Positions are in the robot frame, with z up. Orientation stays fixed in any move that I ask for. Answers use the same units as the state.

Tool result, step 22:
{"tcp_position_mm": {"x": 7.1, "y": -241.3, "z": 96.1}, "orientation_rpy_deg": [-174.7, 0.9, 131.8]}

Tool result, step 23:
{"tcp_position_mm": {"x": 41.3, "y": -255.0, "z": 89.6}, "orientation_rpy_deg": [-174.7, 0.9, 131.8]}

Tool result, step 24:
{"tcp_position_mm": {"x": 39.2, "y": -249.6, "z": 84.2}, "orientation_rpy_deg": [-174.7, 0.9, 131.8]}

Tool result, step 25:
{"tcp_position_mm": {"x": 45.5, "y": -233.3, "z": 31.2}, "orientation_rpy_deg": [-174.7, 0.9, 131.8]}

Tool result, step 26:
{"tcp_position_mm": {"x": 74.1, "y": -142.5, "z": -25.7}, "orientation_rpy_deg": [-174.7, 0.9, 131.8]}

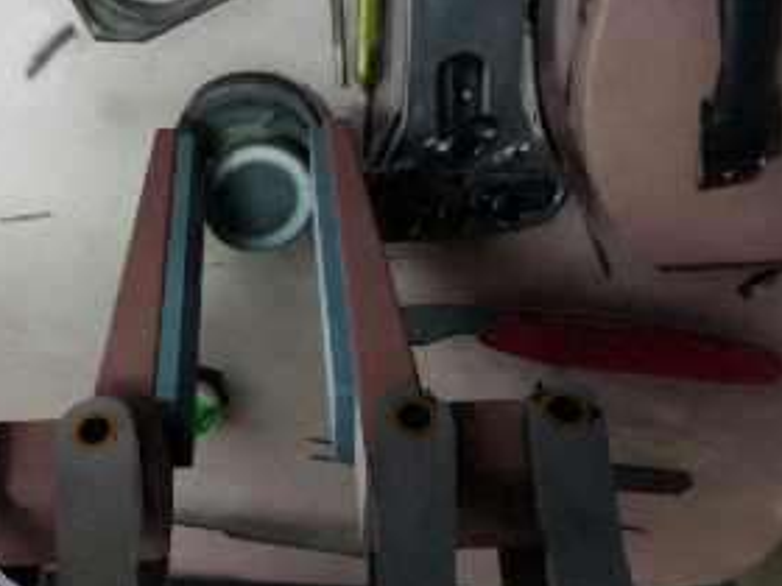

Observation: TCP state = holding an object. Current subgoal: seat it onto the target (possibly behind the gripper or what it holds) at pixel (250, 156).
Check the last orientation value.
[-174.7, 0.9, 131.8]

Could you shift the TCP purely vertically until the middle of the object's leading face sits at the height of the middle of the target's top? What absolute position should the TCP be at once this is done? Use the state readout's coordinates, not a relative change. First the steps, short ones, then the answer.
Now at {"x": 74.1, "y": -142.5, "z": -25.7}
Move by {"x": 0.0, "y": 0.0, "z": -6.7}
x: 74.1 + 0.0 = 74.1
y: -142.5 + 0.0 = -142.5
z: -25.7 - 6.7 = -32.4
Answer: {"x": 74.1, "y": -142.5, "z": -32.4}
